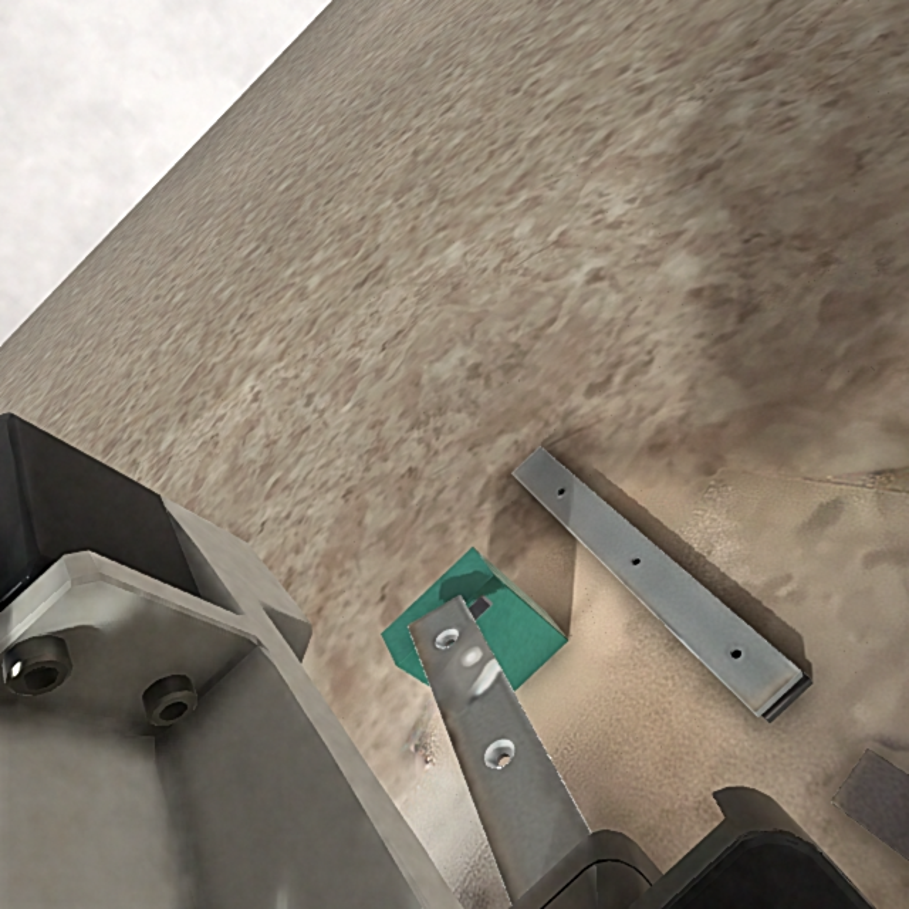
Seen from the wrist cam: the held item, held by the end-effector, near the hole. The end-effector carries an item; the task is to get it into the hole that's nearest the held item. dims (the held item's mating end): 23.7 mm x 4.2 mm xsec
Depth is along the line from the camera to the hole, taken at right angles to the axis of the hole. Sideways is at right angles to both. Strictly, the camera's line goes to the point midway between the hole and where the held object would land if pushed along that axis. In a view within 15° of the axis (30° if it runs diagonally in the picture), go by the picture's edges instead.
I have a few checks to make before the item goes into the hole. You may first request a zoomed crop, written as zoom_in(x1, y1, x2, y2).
zoom_in(280, 500, 580, 800)
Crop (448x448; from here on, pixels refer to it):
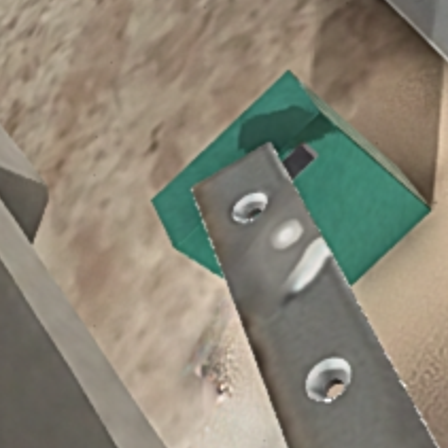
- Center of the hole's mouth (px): [271, 185]
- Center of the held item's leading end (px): [233, 169]
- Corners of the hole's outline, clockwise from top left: [227, 213], [300, 145], [315, 157], [244, 225]
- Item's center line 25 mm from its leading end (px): [257, 222]
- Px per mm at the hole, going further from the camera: 2.5
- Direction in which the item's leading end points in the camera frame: [-0.26, -0.29, 0.92]
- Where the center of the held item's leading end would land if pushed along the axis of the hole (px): [229, 163]
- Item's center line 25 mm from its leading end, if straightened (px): [272, 234]
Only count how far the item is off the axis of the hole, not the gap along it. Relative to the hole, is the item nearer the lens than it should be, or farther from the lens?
Nearer
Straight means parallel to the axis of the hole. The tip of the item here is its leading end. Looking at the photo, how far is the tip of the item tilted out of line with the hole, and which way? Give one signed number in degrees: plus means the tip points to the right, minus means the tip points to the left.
3°
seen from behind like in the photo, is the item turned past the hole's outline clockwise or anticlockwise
clockwise
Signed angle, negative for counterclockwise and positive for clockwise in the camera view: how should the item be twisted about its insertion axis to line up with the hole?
-15°
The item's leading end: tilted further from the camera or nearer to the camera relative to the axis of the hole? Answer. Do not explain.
Further
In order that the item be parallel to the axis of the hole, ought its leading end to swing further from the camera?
No
